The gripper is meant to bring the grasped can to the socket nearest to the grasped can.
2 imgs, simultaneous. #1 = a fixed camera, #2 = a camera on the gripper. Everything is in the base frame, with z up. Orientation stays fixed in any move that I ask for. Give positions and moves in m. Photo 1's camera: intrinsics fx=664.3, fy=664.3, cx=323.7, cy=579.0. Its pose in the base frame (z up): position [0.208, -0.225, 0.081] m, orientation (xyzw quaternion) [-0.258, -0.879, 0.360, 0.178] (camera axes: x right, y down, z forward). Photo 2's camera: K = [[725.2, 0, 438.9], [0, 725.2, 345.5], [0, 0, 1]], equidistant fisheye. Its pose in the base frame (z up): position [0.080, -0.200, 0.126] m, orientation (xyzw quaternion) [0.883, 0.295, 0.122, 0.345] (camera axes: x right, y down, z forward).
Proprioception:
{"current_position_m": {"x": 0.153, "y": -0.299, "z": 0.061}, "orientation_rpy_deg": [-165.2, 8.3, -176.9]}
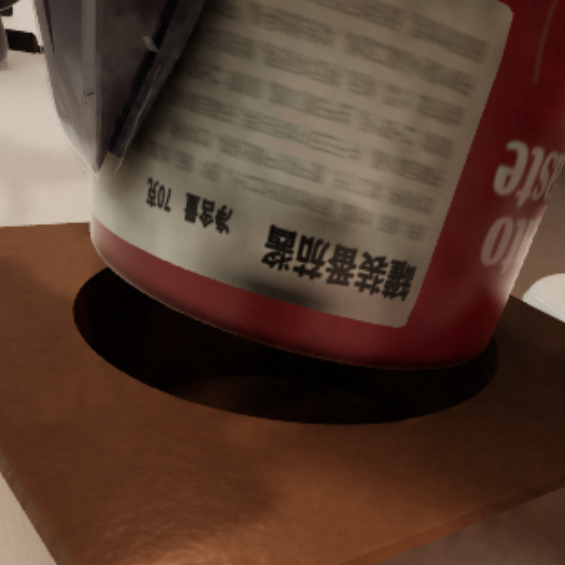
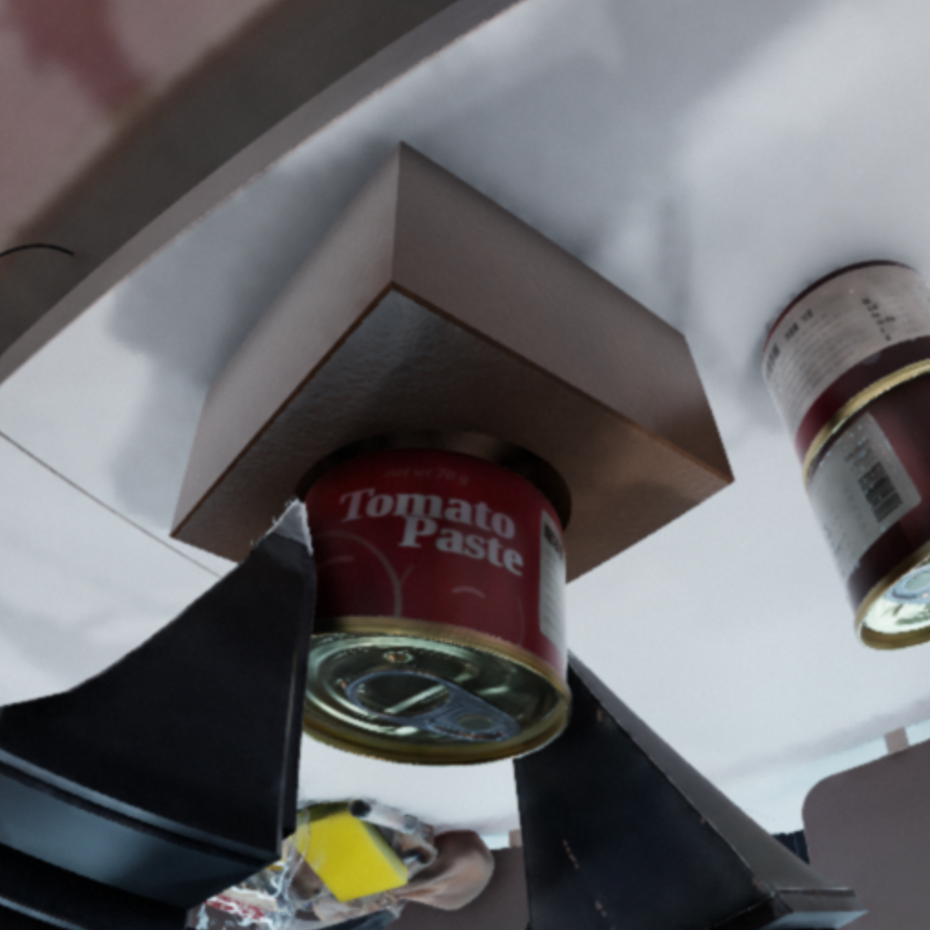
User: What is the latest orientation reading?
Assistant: [-165.2, 8.3, -176.9]
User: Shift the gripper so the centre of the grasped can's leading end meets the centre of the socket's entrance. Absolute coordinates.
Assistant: {"x": 0.153, "y": -0.299, "z": 0.057}
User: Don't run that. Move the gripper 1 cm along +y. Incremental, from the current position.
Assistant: {"x": 0.000, "y": 0.010, "z": 0.000}
